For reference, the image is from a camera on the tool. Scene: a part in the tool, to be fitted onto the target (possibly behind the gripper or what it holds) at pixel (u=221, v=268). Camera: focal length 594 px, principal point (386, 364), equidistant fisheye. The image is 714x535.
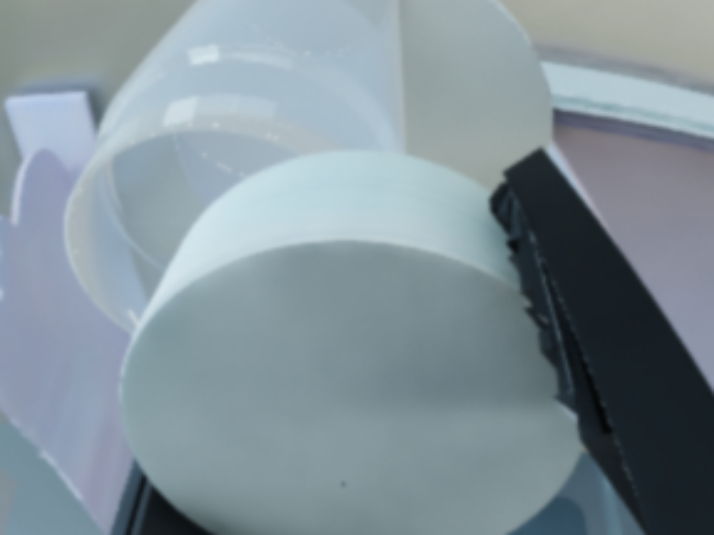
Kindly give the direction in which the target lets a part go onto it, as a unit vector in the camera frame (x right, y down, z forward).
[0.00, -0.80, 0.59]

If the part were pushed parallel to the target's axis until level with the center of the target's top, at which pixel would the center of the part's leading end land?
(362, 280)

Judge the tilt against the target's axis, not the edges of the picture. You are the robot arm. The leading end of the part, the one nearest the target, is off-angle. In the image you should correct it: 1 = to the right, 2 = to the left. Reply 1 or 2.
2

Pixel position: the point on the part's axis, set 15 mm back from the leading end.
(357, 397)

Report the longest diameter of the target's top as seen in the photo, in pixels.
332

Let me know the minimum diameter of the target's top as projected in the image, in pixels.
239

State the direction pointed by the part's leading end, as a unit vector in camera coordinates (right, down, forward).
[-0.01, -0.65, 0.76]

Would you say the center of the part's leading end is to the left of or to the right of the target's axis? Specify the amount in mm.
26.9 mm right

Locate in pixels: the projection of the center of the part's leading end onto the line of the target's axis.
(207, 326)

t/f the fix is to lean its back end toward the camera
false

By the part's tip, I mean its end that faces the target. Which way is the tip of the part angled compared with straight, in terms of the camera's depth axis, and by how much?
Away from the camera, 13.0°

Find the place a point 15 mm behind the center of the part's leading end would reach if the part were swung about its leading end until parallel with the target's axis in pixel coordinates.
(357, 411)

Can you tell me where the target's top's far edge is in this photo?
(220, 366)

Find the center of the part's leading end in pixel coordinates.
(360, 338)

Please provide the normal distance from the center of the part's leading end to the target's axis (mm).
27.0
